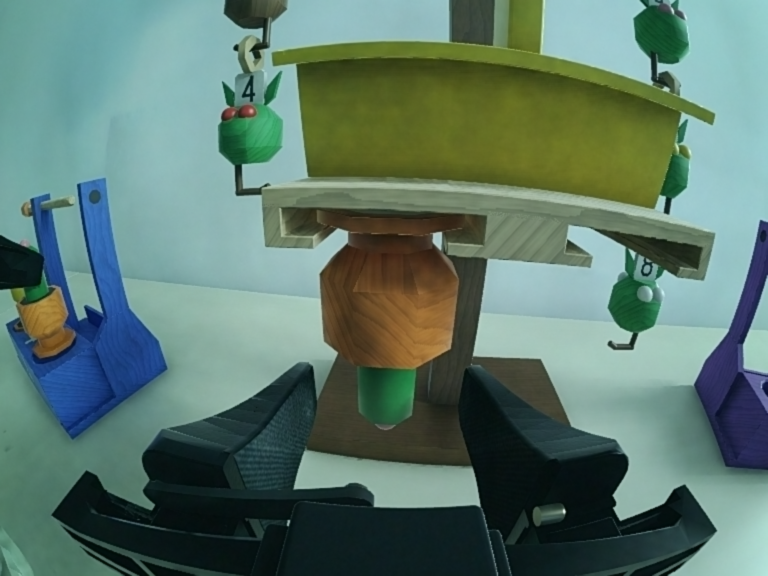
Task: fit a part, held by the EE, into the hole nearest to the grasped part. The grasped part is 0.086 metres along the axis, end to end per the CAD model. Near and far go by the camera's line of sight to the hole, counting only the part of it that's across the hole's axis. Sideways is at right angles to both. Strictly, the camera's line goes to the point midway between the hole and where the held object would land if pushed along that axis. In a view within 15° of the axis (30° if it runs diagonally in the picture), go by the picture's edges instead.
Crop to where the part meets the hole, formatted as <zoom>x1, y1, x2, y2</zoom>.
<zoom>0, 210, 190, 400</zoom>
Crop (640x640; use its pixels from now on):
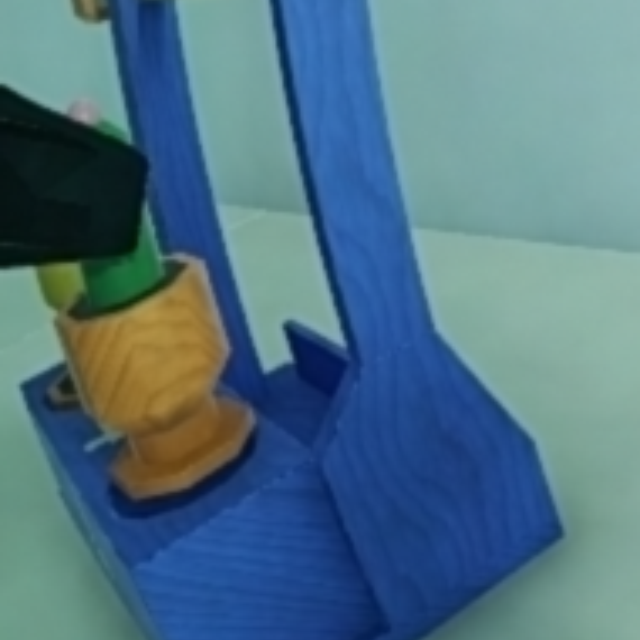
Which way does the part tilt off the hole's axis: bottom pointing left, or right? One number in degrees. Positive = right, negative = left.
0
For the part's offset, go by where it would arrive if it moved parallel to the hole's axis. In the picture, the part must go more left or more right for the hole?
More left
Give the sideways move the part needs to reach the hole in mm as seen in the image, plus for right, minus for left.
-2.2 mm
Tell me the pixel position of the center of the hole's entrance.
(180, 465)
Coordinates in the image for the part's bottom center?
(184, 452)
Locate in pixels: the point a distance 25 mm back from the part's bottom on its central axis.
(148, 357)
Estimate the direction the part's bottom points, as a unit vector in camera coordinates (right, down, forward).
[-0.02, 0.92, 0.38]
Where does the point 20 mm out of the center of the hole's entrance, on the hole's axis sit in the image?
(152, 390)
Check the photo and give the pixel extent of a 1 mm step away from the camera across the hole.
1.5
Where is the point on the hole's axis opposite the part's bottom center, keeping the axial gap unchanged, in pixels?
(175, 453)
